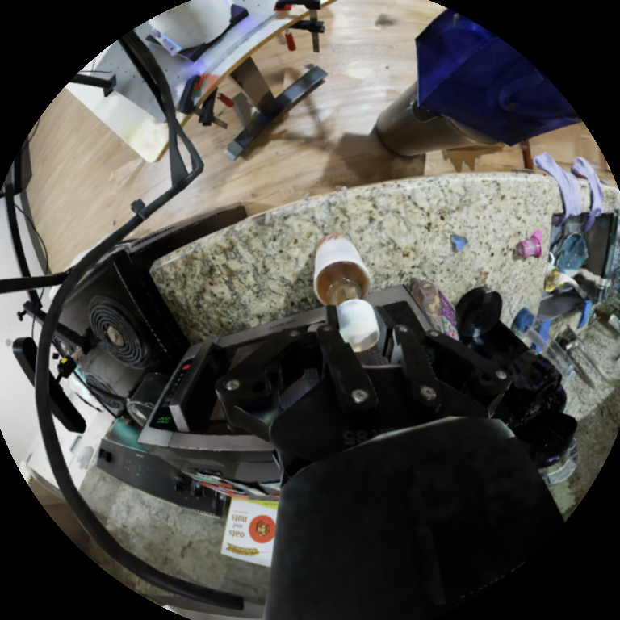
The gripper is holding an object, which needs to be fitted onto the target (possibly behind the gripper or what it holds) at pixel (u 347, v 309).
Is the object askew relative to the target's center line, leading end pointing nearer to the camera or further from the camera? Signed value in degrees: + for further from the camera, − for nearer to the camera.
-8

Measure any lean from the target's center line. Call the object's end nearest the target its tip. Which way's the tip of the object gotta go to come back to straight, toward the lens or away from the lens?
Away

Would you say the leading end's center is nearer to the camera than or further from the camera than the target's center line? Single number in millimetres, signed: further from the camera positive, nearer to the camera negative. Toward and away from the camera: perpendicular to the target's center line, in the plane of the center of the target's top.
-16.5

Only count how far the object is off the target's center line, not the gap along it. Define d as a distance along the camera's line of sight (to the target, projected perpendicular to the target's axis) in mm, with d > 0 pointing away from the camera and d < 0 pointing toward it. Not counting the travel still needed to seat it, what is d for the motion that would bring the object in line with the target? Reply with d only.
16.5
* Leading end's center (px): (353, 315)
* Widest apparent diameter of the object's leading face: 40 px
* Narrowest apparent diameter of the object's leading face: 30 px
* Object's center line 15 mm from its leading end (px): (356, 329)
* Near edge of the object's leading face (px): (350, 299)
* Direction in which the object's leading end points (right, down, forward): [0.04, -0.64, 0.77]
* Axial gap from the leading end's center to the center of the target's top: 36.9 mm
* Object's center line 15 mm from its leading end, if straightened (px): (356, 326)
